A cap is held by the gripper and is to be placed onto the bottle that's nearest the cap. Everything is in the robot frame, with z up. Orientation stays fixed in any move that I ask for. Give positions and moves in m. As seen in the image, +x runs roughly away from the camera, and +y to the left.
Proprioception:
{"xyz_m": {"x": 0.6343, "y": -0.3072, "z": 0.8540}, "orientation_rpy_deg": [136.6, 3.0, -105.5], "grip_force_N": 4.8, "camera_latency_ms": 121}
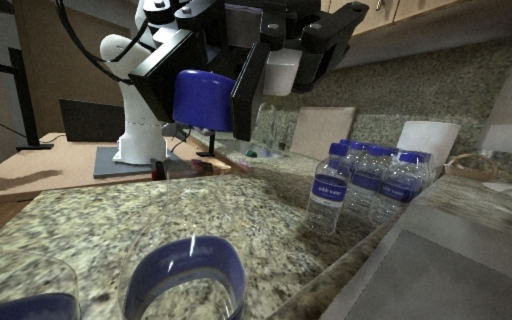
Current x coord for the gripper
0.6343 m
